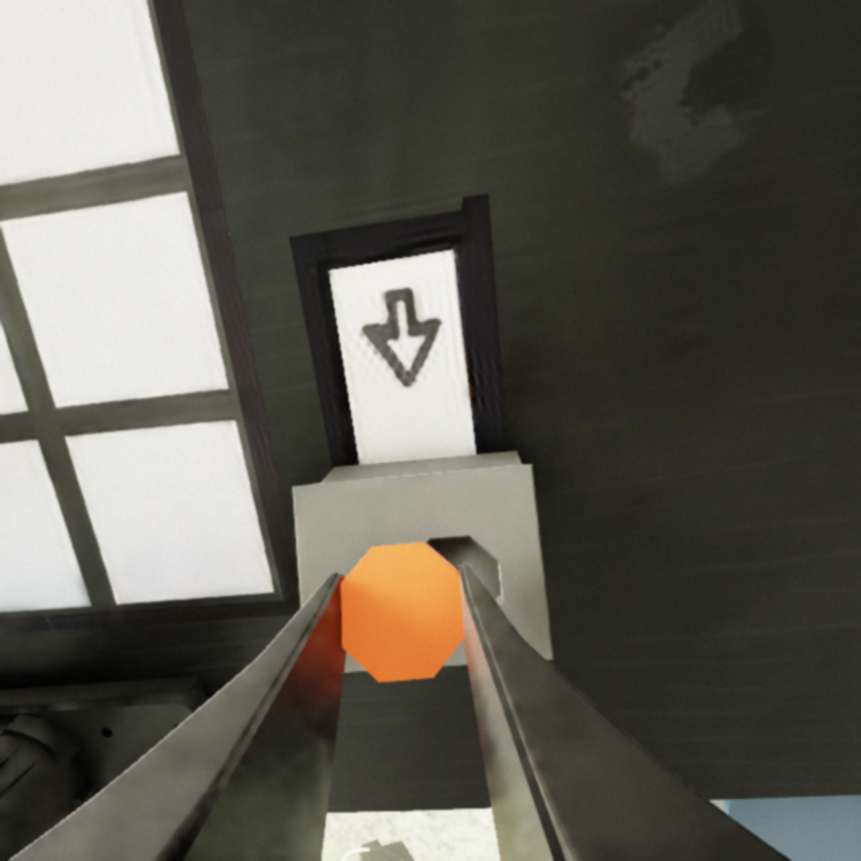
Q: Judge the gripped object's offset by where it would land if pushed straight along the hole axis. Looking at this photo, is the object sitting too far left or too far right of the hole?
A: It's sitting too far left.

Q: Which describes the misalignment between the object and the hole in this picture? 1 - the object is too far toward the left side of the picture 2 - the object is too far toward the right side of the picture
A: 1

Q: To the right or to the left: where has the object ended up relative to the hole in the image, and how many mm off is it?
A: To the left, 11 mm

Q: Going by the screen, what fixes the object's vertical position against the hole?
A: Bring it lower

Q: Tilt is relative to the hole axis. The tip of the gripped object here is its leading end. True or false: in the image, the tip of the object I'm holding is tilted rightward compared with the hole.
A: False

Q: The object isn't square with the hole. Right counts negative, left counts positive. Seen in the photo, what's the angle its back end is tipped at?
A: -4°

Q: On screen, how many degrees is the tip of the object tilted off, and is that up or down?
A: 9°, down

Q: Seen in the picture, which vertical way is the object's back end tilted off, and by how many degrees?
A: Up, 9°

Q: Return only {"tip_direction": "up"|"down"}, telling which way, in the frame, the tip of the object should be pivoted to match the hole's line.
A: {"tip_direction": "up"}
